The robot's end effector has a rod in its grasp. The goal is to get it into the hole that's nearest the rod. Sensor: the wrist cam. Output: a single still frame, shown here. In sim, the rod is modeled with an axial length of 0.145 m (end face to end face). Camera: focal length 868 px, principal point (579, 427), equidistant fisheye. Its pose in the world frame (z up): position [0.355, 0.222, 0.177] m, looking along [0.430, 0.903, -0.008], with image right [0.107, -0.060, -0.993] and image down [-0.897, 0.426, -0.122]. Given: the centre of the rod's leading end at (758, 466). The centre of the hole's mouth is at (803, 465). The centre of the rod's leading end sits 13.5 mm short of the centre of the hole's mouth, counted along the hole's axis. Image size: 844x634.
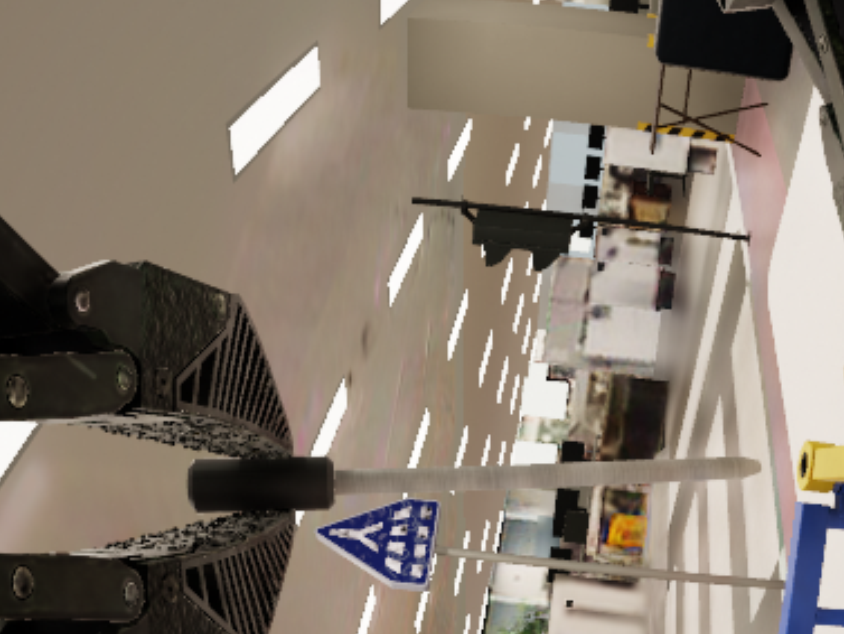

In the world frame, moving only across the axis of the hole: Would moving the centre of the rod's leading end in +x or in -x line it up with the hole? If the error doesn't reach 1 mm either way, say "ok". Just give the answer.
+x
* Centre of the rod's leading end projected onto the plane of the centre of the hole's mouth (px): (806, 472)
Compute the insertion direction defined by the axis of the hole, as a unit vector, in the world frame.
[0.00, 0.00, -1.00]
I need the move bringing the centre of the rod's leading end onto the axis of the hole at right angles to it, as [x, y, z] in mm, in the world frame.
[3.3, 2.6, 0.0]
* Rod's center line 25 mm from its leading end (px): (672, 470)
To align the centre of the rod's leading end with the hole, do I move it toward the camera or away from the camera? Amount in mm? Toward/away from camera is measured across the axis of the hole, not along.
Hard to tell from this view: probably between 1.0 mm away and 11.0 mm away. A closer look or another angle would help.
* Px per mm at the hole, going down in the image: 3.6
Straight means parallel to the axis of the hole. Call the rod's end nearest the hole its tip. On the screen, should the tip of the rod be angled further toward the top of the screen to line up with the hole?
No
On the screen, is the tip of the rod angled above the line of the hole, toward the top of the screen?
Yes
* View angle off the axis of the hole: 75 degrees
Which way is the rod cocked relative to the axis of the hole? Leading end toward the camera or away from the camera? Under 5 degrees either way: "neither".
Away
